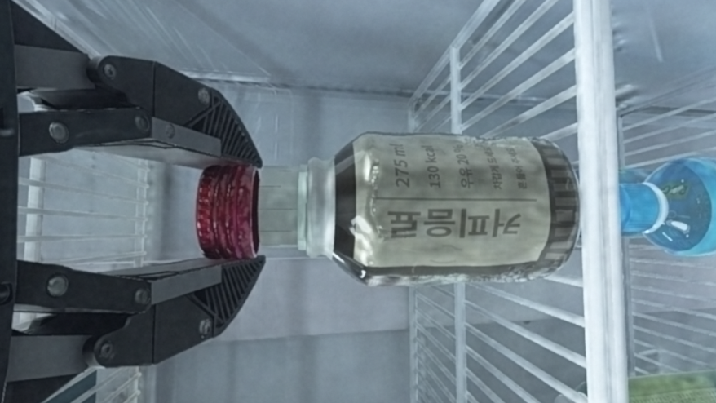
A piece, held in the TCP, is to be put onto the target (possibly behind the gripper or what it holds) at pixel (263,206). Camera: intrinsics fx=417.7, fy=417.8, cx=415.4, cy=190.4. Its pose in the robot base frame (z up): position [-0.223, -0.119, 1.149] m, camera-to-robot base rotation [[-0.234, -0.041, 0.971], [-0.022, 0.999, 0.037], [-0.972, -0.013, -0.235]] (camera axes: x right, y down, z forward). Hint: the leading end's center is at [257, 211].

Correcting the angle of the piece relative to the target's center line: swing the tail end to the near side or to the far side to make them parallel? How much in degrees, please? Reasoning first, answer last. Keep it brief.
Leading end at [257, 211]
10 mm back along its center line: [231, 212]
If it were straight, that would be at [231, 211]
The difference has a component of 0.1 px to the near side
At about 0.48 px/mm, that's 0.1 / 0.48 = 0.2 mm
Its tail end leans asin(0.2 / 10) = 1° that way, so its leading end points to the far side
=> 1° to the far side
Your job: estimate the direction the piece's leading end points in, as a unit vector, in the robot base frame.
[0.03, -0.01, -1.00]
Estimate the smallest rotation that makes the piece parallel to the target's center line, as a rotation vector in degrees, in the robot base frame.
[1, 2, 0]
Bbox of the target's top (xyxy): [257, 165, 267, 247]
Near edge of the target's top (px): [257, 206]
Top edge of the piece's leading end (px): [257, 165]
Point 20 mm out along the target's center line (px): [209, 206]
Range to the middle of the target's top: 18.0 cm
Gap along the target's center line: 2.6 mm
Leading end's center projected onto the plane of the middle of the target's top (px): [264, 211]
